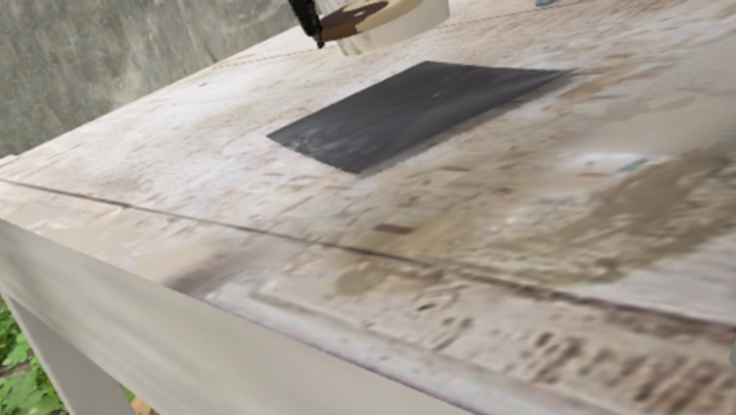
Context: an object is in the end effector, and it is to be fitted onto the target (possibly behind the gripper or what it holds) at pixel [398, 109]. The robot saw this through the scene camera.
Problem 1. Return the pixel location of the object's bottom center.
[368, 18]
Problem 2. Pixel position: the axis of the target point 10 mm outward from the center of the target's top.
[389, 83]
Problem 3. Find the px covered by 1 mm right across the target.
2.8
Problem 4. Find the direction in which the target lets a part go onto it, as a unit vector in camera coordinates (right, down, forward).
[0.35, 0.86, 0.37]
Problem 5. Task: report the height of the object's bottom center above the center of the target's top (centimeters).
3.4 cm
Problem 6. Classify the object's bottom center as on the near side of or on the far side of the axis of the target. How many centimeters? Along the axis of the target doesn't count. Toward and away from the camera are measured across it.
Hard to tell from this view: probably between 0.5 cm to the near side and 0.5 cm to the far side. A closer look or another angle would help.
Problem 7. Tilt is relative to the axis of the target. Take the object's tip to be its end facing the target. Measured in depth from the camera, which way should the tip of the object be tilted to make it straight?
Toward the camera
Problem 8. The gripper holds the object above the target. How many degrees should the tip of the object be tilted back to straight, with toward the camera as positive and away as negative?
+4°
